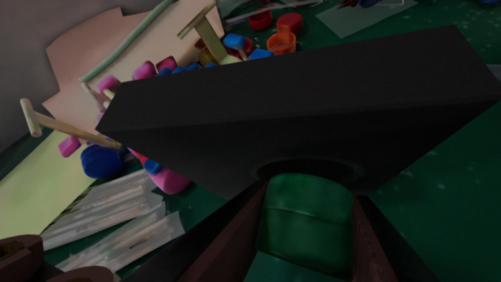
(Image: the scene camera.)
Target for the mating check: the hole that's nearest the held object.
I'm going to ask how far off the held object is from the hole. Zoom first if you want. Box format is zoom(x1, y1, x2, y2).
zoom(190, 62, 410, 282)
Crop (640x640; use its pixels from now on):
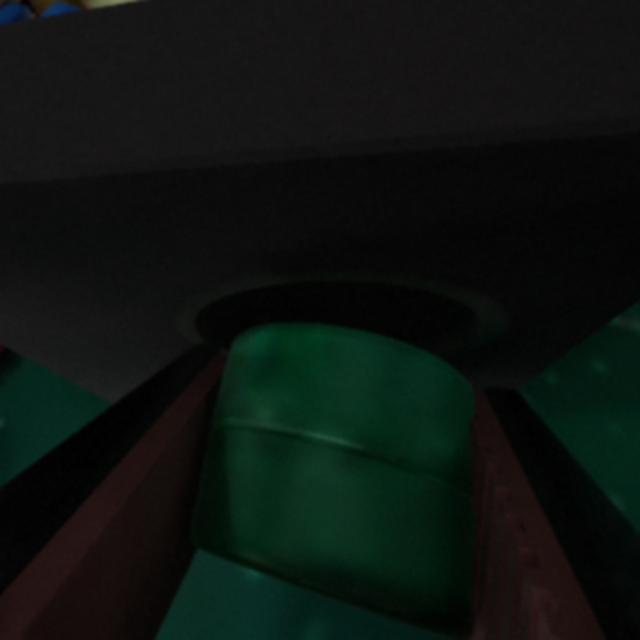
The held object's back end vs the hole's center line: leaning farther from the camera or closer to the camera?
closer
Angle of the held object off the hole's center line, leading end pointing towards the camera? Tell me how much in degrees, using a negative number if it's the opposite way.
-5
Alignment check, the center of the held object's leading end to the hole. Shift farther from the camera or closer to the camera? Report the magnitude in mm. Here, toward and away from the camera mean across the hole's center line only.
3 mm closer
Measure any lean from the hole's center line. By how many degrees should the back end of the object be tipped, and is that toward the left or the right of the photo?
11°, toward the right.
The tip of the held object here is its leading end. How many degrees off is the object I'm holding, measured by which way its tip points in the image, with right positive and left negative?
11°
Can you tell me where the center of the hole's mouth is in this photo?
(327, 332)
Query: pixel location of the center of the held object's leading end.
(344, 367)
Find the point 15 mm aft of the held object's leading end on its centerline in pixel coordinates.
(327, 482)
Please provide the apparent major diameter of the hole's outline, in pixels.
287
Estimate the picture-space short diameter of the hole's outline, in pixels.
85
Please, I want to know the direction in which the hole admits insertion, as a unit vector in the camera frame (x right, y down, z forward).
[0.09, -0.88, 0.47]
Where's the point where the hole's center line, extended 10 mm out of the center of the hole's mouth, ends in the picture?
(331, 407)
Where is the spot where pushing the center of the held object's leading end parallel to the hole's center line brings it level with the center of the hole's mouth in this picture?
(342, 338)
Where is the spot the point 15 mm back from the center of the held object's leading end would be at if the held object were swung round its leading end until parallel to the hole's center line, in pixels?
(351, 487)
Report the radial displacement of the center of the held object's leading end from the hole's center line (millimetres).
3
